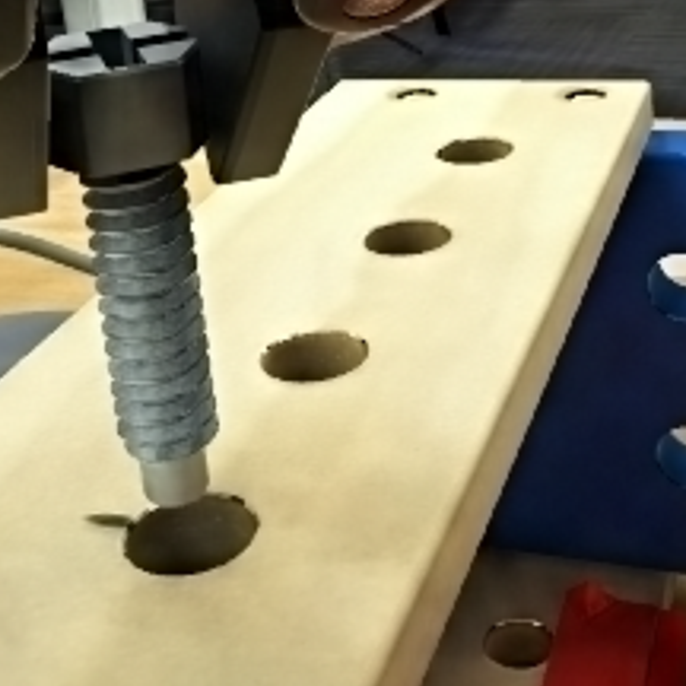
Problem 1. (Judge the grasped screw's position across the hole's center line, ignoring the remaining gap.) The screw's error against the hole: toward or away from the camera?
Away

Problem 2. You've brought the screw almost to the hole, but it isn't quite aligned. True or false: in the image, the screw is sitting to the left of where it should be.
True

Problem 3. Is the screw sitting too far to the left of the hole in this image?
Yes

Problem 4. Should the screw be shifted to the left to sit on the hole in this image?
No
